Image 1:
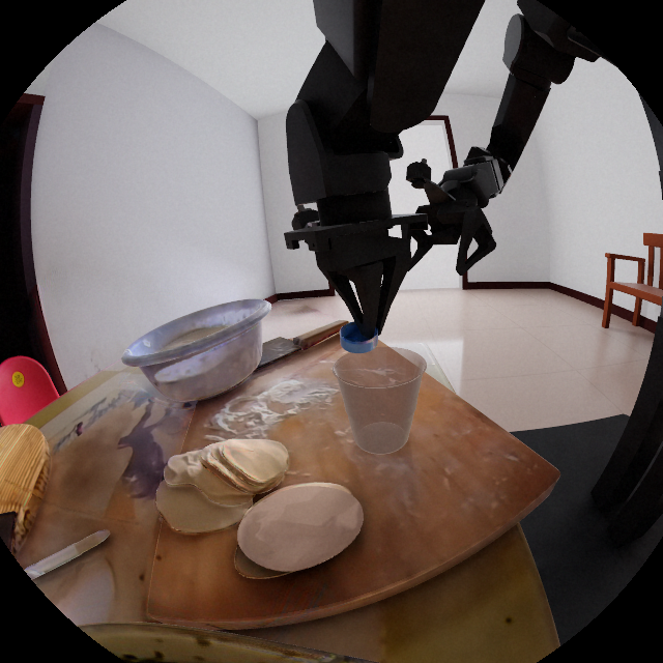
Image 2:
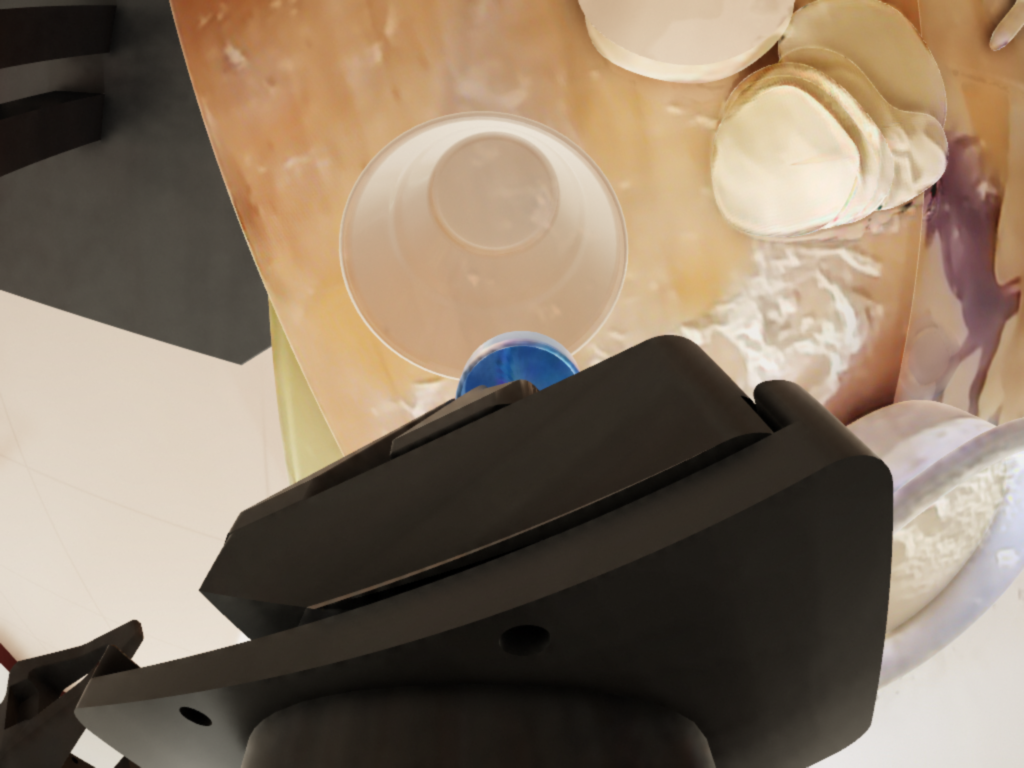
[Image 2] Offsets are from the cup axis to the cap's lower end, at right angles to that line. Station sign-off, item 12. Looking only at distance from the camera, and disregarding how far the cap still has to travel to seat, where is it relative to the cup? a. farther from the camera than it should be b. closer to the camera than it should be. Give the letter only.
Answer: a
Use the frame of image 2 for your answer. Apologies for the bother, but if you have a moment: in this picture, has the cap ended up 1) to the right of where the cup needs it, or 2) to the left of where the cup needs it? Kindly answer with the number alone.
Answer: 1
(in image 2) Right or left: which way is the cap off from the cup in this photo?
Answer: It's off to the right.
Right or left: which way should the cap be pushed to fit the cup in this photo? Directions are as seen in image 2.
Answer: It should be pushed to the left.
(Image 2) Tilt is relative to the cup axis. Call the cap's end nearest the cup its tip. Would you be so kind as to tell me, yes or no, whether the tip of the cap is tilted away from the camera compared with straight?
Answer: Yes
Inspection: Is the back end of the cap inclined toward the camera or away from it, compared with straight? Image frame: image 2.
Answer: The back end is inclined 15.8° toward the camera.
